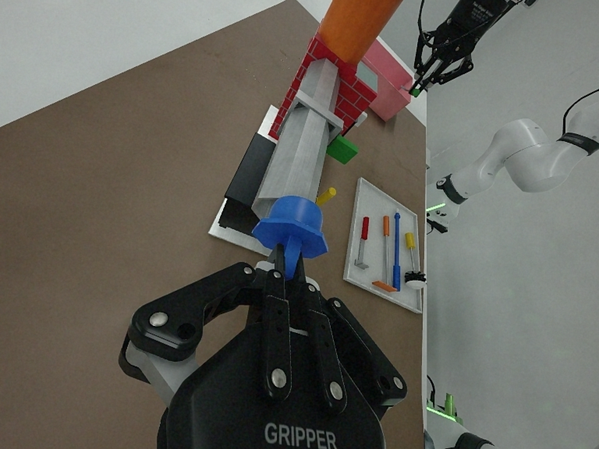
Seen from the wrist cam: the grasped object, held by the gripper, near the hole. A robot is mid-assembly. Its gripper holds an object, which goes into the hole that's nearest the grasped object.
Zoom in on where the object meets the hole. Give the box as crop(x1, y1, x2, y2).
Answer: crop(210, 140, 400, 330)
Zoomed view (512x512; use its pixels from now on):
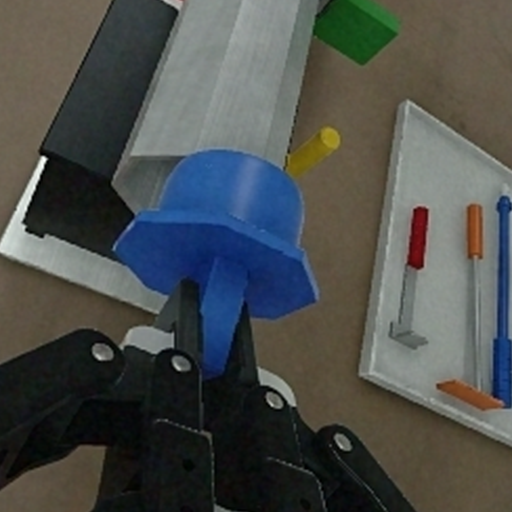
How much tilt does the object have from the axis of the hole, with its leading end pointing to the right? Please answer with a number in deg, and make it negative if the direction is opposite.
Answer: 0.9
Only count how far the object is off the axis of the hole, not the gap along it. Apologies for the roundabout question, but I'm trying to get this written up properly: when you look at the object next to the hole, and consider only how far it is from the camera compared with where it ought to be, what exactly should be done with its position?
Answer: Move it farther from the camera
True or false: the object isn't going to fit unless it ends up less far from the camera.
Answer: False
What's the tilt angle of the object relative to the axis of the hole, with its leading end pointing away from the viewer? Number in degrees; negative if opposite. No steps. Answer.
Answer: 0.9
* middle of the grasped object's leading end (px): (237, 192)
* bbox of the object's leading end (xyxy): [173, 148, 302, 228]
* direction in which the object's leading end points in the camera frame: [0.22, -0.84, 0.50]
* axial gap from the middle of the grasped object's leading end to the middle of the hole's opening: 1 mm
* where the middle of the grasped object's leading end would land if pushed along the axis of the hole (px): (238, 189)
